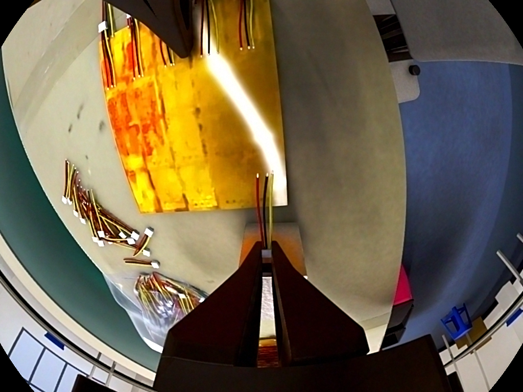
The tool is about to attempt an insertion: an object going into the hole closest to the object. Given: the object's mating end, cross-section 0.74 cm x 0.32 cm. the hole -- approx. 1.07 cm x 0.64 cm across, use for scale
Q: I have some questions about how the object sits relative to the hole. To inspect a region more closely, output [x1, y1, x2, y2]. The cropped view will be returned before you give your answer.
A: [220, 220, 320, 320]
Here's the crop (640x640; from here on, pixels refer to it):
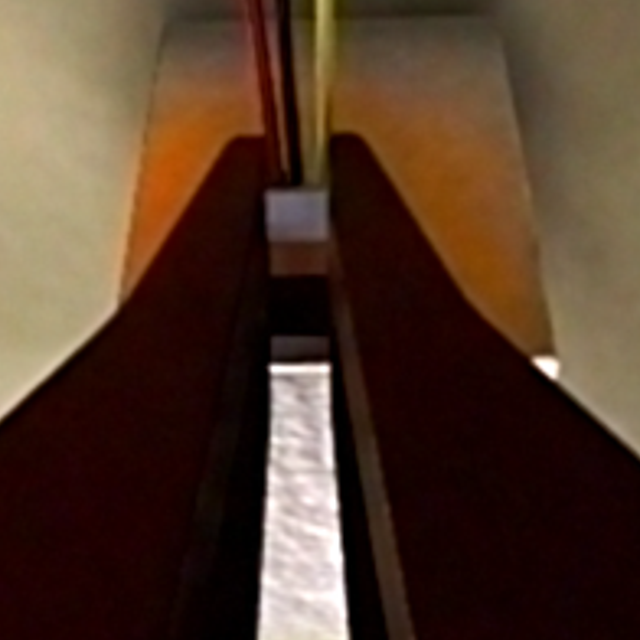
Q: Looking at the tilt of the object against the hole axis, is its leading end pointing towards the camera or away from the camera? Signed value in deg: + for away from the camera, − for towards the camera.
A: +1
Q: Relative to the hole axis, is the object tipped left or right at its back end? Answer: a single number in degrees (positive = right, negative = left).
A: 0
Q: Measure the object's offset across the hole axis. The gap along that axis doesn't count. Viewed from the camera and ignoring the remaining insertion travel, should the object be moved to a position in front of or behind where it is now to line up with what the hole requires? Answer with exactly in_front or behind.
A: in_front
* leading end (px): [298, 231]
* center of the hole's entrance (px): [306, 304]
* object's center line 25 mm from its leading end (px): [291, 7]
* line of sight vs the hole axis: 42 degrees
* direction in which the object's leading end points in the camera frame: [0.04, 0.87, 0.49]
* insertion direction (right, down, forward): [0.04, 0.88, 0.47]
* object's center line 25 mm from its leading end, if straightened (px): [289, 4]
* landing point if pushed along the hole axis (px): [300, 272]
